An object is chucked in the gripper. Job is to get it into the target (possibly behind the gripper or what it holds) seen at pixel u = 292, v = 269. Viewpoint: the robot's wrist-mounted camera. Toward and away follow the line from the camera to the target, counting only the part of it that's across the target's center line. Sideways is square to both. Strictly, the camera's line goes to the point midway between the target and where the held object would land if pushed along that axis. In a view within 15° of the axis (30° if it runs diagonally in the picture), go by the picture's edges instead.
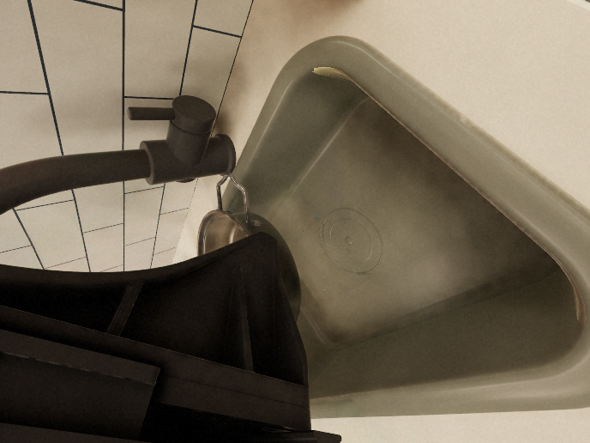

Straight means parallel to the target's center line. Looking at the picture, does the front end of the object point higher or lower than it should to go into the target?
lower
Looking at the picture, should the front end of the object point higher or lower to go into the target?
higher
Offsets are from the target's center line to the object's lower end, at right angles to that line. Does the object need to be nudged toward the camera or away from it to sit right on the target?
Toward it
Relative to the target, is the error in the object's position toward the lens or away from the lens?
Away from the lens
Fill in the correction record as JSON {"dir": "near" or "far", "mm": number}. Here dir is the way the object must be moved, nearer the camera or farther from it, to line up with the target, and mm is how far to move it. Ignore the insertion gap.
{"dir": "near", "mm": 25.3}
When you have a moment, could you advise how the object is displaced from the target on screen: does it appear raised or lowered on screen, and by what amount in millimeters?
Raised, 8.7 mm
